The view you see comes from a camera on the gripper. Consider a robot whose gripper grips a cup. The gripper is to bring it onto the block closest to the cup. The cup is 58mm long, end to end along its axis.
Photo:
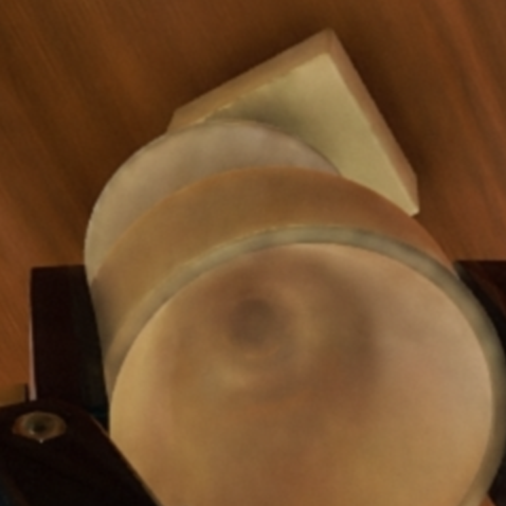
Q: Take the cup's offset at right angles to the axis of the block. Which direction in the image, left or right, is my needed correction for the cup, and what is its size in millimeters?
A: Right, 8.0 mm

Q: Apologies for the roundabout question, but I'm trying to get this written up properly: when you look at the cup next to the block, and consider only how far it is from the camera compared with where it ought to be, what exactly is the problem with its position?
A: It's too far from the camera

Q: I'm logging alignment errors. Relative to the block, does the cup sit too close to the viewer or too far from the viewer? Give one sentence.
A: It sits too far from the viewer.

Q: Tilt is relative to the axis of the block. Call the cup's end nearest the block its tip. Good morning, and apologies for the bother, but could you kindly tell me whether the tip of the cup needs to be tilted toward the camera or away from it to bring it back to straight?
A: Toward

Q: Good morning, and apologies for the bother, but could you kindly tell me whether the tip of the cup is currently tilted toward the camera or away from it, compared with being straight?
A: Away

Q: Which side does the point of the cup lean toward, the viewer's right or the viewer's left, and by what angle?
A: The viewer's left, 12.9°
